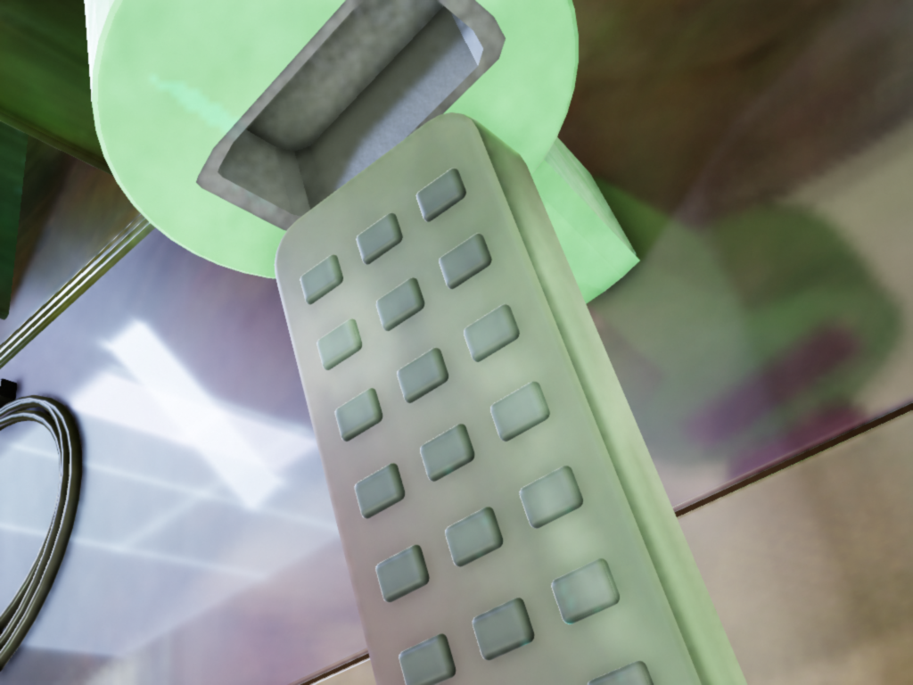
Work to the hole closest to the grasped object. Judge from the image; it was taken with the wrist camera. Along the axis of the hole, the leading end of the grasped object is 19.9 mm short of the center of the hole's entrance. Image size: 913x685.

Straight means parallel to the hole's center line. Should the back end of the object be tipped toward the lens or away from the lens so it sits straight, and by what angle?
Toward the lens, 10.4°

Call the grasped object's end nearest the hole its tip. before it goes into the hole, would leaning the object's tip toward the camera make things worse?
yes

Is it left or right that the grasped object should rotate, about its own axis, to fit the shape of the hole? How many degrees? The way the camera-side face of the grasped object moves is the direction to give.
4.4° left

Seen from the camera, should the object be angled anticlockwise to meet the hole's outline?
Yes

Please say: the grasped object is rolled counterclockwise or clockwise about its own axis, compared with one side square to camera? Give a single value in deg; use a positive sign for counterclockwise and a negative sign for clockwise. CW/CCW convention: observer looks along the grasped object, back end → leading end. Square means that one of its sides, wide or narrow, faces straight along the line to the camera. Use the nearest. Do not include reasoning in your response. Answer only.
27.6

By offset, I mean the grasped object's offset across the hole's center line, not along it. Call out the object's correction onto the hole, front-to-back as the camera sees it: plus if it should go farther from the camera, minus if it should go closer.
-4.1 mm

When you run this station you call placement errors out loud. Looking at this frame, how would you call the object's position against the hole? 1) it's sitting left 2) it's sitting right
2
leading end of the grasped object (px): [391, 190]
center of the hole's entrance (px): [350, 109]
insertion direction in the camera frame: [-0.28, -0.74, 0.61]
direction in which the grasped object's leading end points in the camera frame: [-0.29, -0.84, 0.46]
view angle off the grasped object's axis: 52.8°
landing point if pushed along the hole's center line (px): [367, 123]
